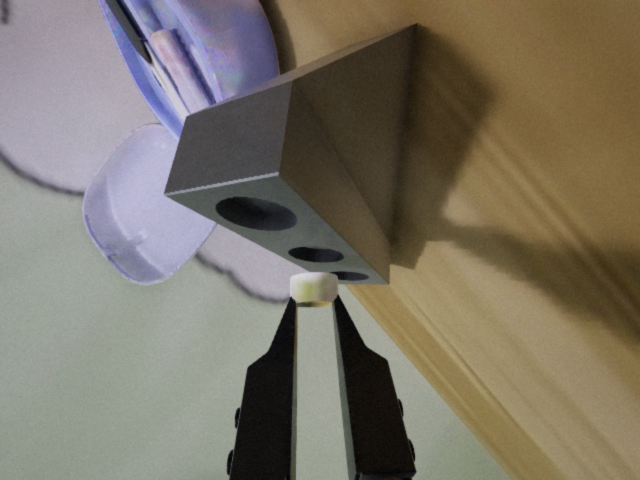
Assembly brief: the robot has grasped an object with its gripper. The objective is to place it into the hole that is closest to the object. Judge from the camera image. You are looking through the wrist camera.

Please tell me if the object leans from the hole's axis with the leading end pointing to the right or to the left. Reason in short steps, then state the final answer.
Leading end at (313, 277)
10 mm back along its center line: (314, 302)
If it were straight, that would be at (311, 302)
The difference has a component of 3.0 px to the right
At about 2.48 px/mm, that's 3.0 / 2.48 = 1.2 mm
Its rear end leans asin(1.2 / 10) = 7° that way, so its leading end points to the left
So: Left
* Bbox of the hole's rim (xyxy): [288, 246, 344, 262]
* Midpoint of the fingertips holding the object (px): (314, 294)
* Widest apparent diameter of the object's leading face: 47 px
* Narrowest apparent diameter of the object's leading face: 10 px
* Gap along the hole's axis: 9.6 mm
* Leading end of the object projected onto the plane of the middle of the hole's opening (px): (315, 255)
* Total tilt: 7°
